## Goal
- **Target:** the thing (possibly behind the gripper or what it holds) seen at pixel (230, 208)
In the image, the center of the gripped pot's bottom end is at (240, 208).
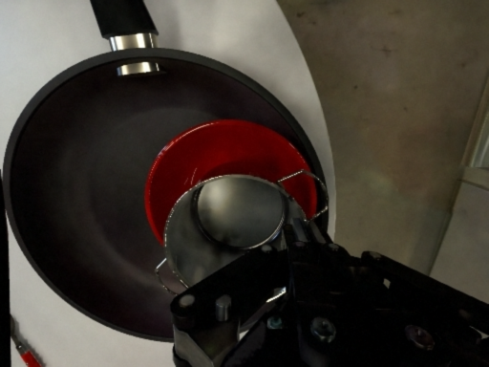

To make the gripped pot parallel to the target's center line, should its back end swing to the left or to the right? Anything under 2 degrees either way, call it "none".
none

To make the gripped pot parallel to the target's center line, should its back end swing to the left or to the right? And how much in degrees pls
0 degrees

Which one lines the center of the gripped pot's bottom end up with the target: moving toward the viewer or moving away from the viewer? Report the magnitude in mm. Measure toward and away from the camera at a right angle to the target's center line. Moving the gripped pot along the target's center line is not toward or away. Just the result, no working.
Away, 2.3 mm

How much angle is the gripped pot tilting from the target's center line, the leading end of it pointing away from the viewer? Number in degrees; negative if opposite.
4

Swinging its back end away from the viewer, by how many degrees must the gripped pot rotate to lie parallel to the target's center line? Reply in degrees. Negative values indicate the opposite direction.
4
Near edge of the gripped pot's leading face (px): (245, 162)
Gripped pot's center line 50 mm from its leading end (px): (238, 233)
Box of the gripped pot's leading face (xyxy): [193, 162, 286, 249]
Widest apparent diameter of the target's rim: 162 px
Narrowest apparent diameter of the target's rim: 148 px
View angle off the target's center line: 25 degrees
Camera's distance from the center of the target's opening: 21.6 cm
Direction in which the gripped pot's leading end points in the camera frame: [0.01, -0.25, 0.97]
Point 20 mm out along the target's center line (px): (229, 217)
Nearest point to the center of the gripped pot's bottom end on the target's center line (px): (230, 209)
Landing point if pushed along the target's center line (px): (240, 206)
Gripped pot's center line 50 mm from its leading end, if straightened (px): (238, 237)
